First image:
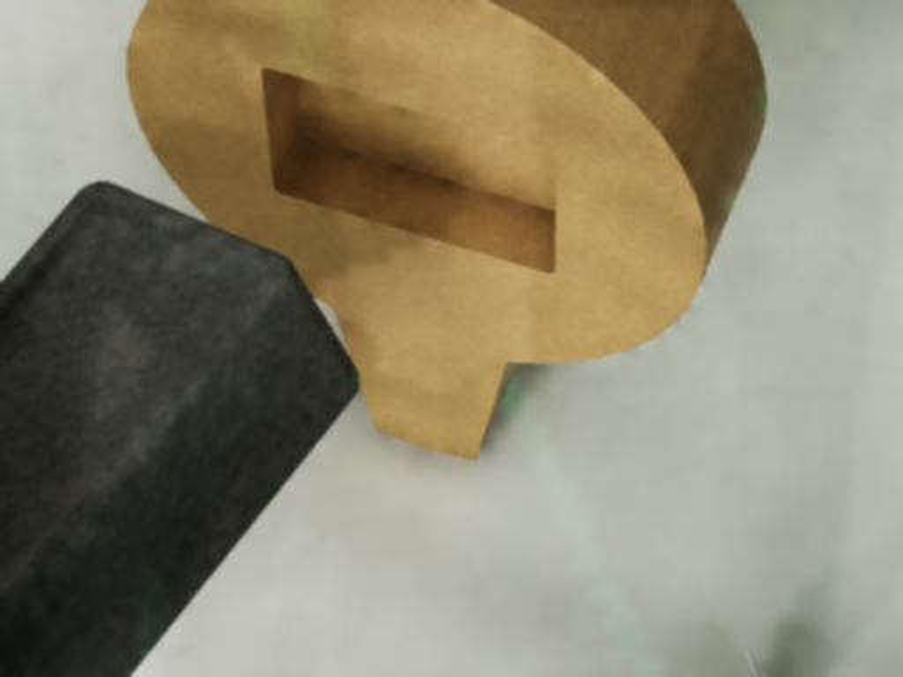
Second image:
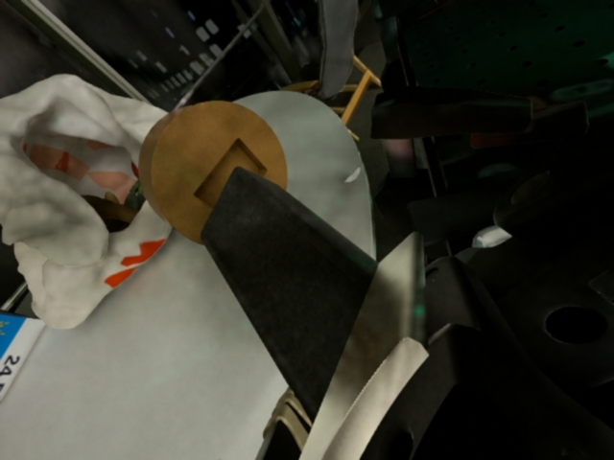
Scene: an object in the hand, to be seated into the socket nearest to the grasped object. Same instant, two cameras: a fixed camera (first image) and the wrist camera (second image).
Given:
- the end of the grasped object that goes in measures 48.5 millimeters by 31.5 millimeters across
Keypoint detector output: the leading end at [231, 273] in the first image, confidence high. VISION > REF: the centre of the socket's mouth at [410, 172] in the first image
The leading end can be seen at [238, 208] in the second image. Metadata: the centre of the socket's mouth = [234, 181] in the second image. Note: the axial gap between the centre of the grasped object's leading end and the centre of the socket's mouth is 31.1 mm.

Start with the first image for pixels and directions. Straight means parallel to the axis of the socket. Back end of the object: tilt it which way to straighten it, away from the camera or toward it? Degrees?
Toward the camera, 12°

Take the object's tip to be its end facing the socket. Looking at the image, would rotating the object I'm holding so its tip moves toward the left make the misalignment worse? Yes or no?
No

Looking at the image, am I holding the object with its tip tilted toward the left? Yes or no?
No

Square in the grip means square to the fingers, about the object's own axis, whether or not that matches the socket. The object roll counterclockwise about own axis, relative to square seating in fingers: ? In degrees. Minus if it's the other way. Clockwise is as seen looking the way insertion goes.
8

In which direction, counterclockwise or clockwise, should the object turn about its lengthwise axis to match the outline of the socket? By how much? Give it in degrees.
19 degrees clockwise
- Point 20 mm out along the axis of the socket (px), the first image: [365, 264]
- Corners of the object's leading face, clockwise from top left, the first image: [98, 173], [293, 255], [366, 375], [175, 290]
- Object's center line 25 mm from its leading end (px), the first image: [137, 388]
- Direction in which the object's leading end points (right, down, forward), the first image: [0.59, -0.74, 0.33]
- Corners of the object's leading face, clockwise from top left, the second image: [233, 165], [274, 184], [242, 241], [198, 233]
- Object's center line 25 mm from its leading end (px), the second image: [258, 229]
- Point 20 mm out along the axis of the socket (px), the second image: [249, 184]
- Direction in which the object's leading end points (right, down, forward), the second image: [-0.61, -0.53, 0.59]
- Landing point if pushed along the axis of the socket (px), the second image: [216, 199]
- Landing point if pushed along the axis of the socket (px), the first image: [304, 131]
